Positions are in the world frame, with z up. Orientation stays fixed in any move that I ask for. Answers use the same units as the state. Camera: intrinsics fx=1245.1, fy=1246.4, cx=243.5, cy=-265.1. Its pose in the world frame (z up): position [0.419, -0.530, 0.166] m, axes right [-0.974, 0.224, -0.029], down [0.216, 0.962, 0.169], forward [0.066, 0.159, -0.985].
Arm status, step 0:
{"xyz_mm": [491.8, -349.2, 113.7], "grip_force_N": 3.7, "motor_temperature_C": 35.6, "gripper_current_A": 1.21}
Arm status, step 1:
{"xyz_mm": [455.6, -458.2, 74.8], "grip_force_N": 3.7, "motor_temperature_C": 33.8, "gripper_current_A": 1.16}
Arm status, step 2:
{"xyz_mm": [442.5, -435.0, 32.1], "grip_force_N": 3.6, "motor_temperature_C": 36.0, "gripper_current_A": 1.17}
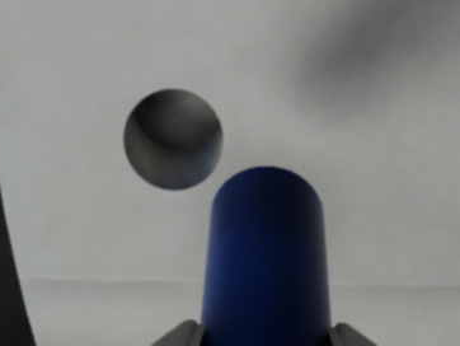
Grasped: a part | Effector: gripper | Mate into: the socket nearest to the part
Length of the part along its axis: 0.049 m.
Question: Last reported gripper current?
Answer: 1.17 A

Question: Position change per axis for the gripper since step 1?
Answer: [-13.1, 23.2, -42.7]

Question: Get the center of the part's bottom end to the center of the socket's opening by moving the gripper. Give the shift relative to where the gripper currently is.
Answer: [14.9, -3.5, -21.1]
